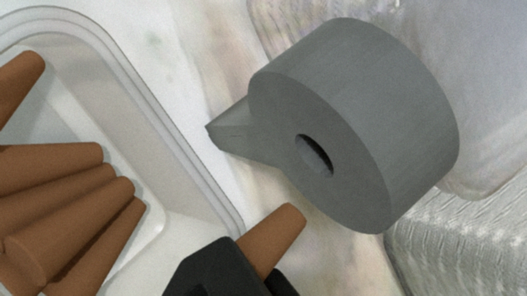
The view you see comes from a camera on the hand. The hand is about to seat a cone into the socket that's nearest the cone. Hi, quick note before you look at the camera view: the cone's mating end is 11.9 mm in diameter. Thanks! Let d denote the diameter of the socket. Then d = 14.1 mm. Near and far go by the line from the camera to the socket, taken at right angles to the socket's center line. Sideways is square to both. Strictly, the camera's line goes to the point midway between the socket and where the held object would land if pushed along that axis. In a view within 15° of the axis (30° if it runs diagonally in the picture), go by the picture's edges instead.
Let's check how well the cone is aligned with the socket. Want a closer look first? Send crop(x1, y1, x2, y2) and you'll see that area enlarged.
crop(220, 90, 410, 280)
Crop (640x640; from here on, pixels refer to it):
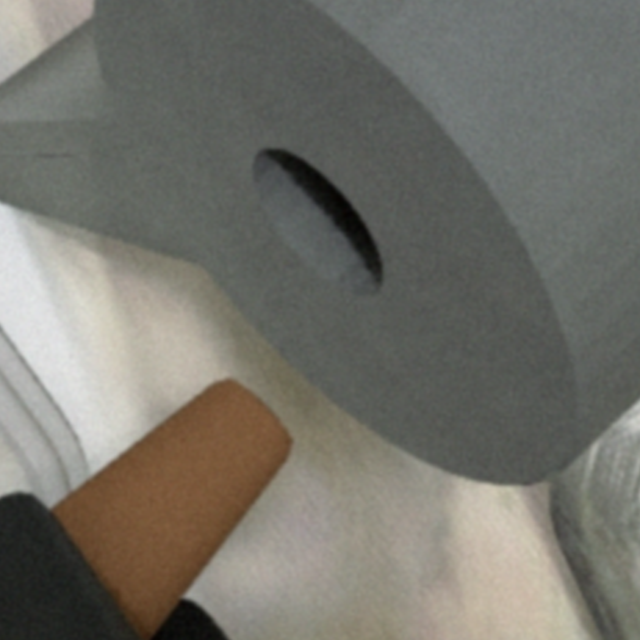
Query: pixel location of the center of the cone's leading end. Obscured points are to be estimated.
(263, 407)
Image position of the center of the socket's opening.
(316, 222)
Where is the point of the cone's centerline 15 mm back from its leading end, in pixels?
(119, 552)
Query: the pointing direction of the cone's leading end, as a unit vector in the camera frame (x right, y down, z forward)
[0.71, -0.69, 0.16]
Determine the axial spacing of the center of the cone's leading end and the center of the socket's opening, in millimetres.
13.9 mm
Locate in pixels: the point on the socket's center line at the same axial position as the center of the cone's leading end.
(186, 331)
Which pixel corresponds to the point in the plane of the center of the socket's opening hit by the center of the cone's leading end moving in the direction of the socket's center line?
(394, 294)
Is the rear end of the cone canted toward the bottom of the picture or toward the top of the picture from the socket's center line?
Down
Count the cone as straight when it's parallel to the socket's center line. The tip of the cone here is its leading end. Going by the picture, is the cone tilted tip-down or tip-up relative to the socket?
tip-up
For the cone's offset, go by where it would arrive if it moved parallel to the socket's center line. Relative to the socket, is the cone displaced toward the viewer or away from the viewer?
Toward the viewer
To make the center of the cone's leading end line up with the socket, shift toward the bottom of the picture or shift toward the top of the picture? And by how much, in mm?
Up, 8.0 mm
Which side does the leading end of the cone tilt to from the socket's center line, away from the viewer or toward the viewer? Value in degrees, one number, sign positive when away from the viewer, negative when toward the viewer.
-12
